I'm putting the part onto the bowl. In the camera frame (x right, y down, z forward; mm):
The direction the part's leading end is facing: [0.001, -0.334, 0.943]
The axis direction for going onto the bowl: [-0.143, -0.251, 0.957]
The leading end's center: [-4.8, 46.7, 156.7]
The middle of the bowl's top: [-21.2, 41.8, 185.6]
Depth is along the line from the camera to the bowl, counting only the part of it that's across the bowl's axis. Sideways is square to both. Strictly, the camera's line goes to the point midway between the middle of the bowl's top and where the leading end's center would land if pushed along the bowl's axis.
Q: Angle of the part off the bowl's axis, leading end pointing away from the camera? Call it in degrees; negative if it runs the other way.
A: -4
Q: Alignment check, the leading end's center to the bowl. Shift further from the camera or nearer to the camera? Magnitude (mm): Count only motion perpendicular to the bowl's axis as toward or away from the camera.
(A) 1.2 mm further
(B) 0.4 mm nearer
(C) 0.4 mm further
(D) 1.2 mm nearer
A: A
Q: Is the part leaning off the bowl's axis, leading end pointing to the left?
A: no
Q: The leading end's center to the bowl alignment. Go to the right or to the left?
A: left
